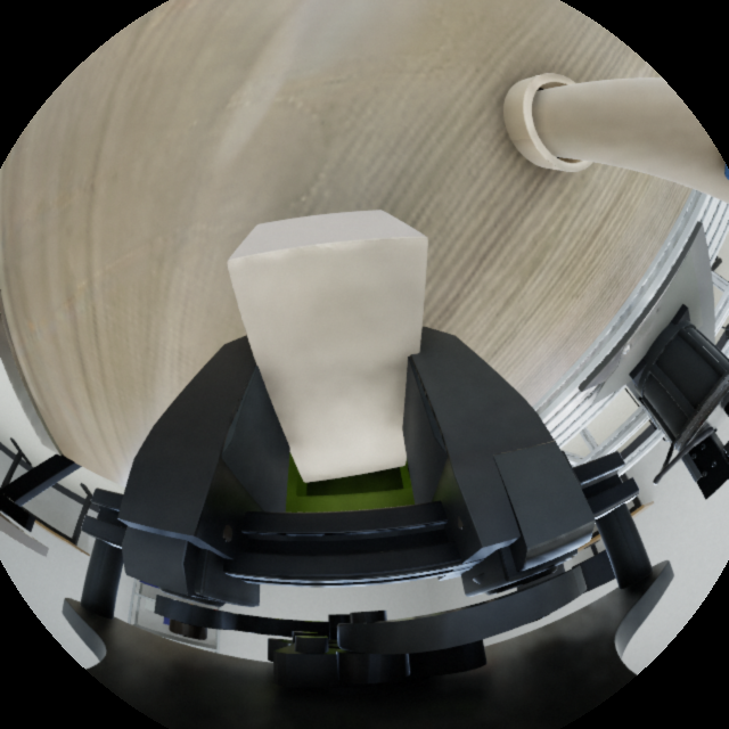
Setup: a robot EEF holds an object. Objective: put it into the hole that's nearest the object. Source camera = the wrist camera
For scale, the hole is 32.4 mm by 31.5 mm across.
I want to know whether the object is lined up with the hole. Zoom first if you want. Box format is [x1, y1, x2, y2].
[80, 160, 530, 610]
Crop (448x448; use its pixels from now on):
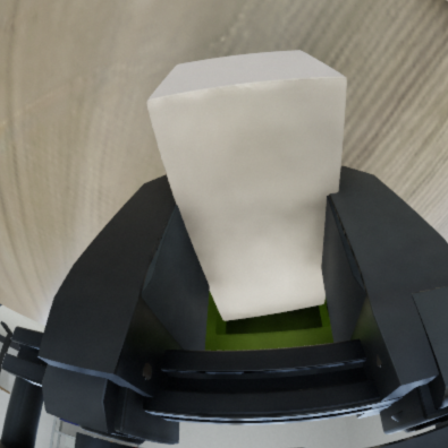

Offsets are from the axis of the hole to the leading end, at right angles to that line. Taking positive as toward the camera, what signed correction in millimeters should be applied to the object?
+3.4 mm

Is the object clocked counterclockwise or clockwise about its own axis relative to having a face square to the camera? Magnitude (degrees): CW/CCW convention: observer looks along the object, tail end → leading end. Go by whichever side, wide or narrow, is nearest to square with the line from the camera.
counterclockwise, 2.0 deg

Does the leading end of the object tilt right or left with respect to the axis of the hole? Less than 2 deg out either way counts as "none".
none

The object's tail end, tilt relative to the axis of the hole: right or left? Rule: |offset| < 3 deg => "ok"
ok

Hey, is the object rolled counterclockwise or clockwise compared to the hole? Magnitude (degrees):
counterclockwise, 5.9 deg

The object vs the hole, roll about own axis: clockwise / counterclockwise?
counterclockwise

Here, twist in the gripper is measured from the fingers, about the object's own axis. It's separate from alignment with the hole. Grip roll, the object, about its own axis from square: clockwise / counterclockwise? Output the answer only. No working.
counterclockwise
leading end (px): [267, 276]
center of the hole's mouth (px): [269, 286]
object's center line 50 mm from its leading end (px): [248, 127]
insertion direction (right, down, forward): [0.03, 0.78, 0.63]
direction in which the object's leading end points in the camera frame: [0.04, 0.77, 0.63]
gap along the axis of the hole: 0.9 mm
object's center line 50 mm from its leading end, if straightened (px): [250, 126]
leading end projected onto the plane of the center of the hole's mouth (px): [267, 278]
